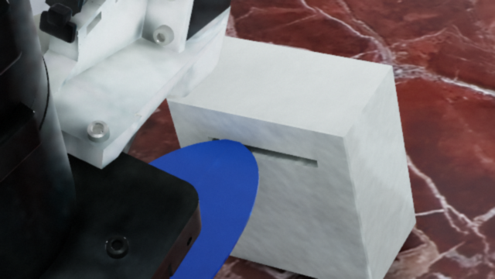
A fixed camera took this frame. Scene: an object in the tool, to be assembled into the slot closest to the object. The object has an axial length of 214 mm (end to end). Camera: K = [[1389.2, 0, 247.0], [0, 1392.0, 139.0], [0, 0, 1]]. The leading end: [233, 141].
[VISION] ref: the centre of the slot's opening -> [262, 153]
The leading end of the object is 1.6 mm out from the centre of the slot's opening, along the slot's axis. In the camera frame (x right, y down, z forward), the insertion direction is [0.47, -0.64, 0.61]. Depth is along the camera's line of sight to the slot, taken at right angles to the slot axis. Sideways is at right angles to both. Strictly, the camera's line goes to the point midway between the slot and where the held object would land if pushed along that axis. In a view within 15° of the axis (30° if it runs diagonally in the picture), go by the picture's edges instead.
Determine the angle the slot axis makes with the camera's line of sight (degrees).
53°

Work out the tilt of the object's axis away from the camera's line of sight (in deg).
48°

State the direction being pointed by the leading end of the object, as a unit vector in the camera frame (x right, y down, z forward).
[0.48, -0.56, 0.67]

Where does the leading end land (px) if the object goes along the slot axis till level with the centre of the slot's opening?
[235, 139]

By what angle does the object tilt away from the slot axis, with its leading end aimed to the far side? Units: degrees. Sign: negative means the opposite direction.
5

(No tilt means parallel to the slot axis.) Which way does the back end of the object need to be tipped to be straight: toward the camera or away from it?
The back end needs to be tipped away from the camera.

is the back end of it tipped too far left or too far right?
left

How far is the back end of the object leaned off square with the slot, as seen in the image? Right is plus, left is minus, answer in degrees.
-3°
